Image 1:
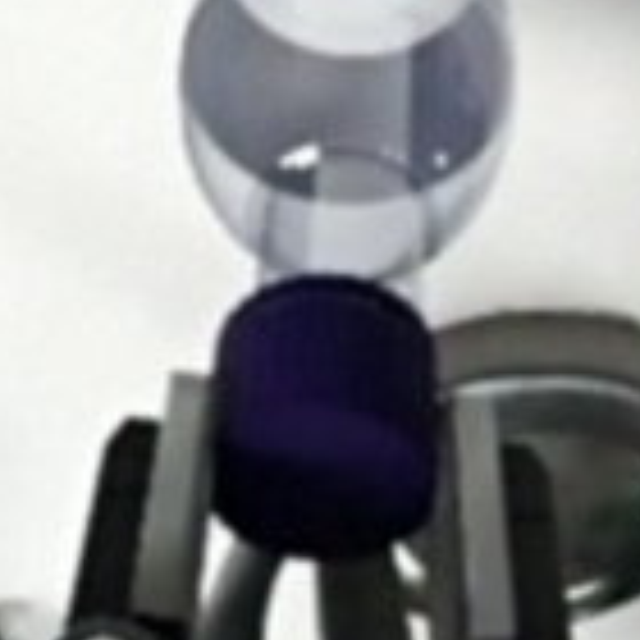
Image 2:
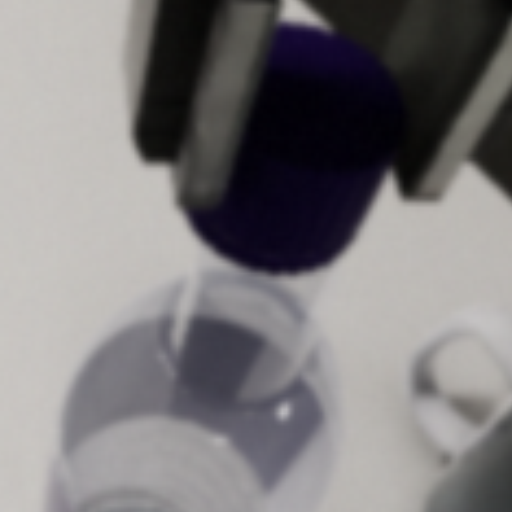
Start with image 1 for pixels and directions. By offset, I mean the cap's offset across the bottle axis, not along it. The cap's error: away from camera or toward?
Toward the camera.
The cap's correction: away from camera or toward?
Away from the camera.
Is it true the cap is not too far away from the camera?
Yes
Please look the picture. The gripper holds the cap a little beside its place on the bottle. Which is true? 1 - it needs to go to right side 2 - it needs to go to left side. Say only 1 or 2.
1
